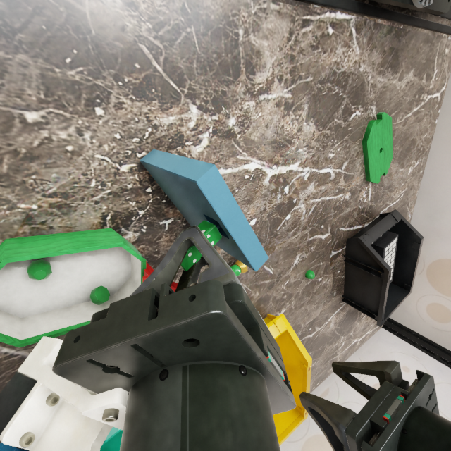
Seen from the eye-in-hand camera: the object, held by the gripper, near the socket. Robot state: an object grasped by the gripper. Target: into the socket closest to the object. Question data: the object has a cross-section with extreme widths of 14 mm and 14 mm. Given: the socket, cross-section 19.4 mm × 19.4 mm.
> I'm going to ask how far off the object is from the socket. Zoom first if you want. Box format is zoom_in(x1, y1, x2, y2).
zoom_in(150, 180, 250, 280)
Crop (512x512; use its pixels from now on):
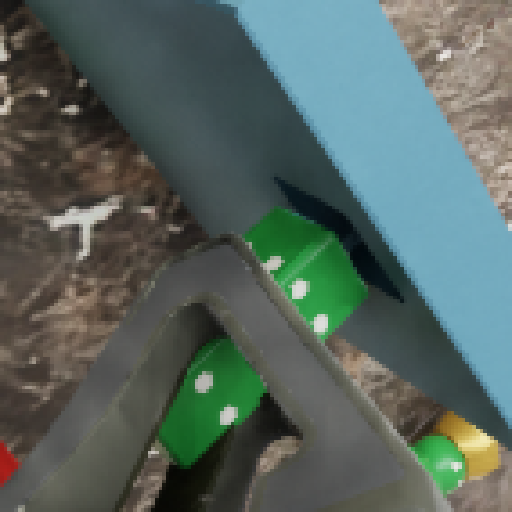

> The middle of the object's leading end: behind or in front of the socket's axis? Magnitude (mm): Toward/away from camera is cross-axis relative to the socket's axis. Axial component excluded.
Hard to tell from this view: somewhere between 3 mm in front and 7 mm behind. I'd look again from closer, or from another side.

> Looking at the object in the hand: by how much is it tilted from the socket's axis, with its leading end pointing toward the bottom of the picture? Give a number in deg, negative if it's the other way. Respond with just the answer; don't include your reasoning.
1

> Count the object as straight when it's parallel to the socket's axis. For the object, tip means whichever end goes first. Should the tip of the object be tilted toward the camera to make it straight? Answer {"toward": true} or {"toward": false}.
{"toward": true}

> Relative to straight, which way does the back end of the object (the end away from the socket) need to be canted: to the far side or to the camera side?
Far side
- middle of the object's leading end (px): [324, 248]
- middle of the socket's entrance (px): [338, 239]
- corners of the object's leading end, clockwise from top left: [274, 200], [334, 227], [374, 296], [315, 267]
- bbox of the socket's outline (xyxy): [268, 172, 408, 306]
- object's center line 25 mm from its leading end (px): [198, 370]
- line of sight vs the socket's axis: 77°
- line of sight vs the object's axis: 72°
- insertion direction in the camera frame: [0.69, -0.68, 0.25]
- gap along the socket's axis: 2 mm
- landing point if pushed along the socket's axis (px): [332, 240]
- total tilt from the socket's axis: 6°
